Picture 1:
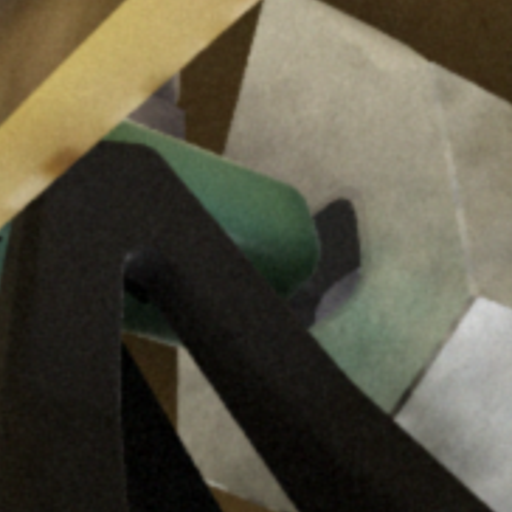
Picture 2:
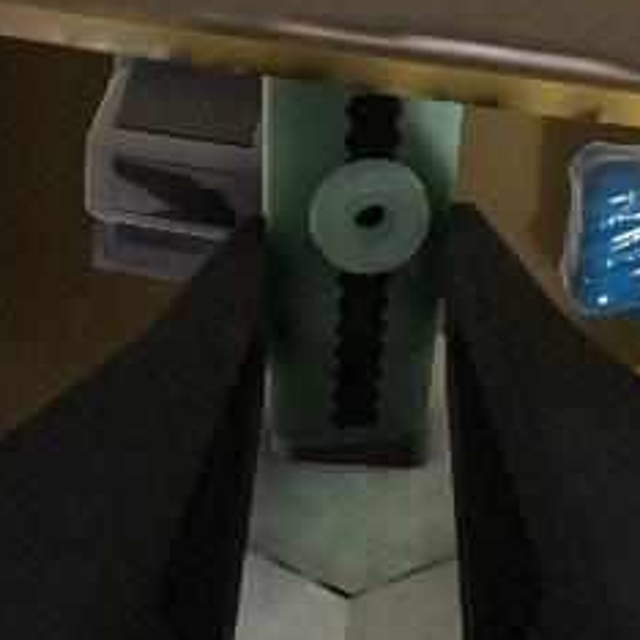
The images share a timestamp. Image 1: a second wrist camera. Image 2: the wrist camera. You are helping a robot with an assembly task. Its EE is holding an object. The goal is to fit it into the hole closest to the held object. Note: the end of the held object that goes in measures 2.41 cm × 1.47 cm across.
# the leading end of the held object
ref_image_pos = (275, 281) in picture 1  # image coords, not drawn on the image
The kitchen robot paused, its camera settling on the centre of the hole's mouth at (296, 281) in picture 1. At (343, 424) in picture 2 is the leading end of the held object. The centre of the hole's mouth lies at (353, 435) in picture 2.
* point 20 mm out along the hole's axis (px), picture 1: (164, 235)
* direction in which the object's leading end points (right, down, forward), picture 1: [0.87, 0.32, 0.37]
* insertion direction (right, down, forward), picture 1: [0.87, 0.33, 0.37]
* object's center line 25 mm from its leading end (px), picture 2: (351, 287)
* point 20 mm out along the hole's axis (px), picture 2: (362, 330)
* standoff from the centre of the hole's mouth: 2.0 mm
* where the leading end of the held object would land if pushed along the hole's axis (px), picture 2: (342, 433)
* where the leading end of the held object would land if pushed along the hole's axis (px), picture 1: (287, 285)
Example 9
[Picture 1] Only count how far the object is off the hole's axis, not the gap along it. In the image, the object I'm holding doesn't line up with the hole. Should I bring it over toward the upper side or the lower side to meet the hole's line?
upper
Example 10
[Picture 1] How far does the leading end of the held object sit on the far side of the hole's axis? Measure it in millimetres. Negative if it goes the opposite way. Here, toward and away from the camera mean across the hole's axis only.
1.6
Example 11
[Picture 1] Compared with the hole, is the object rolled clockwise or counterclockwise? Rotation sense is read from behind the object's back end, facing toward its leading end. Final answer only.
counterclockwise
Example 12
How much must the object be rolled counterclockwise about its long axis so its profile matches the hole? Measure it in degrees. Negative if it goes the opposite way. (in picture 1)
-12.0
